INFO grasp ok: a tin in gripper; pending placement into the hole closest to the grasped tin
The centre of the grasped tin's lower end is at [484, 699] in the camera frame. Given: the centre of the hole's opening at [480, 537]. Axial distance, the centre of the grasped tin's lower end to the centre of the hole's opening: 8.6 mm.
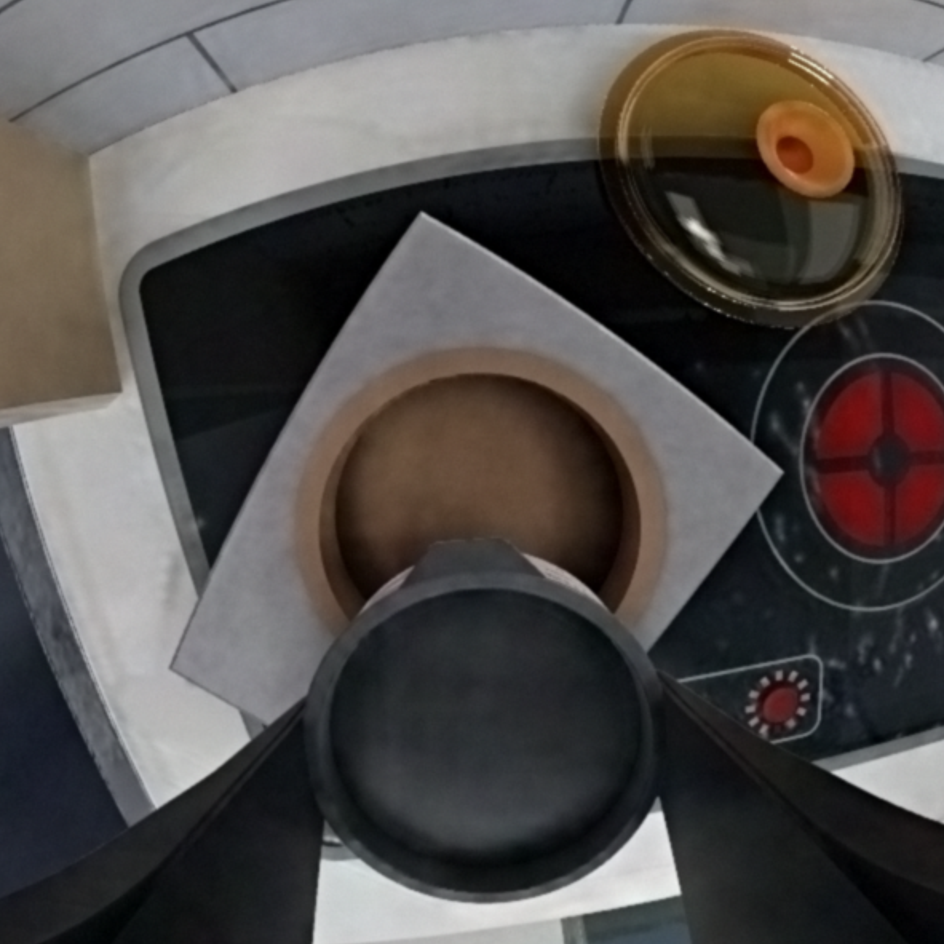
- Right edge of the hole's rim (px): [640, 532]
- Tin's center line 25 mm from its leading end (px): [485, 749]
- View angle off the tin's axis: 21 degrees
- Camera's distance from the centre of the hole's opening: 13.5 cm
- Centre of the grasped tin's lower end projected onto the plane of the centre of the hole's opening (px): [483, 681]
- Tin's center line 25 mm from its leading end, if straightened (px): [487, 763]
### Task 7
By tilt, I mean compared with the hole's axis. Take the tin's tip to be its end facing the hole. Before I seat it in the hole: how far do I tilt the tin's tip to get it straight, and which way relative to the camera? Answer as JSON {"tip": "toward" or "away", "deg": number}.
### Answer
{"tip": "toward", "deg": 7}
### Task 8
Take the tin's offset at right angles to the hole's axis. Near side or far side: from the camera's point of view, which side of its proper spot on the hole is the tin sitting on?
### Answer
Far side
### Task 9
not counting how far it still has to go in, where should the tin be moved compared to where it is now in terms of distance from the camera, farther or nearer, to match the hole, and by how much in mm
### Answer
nearer, 33 mm
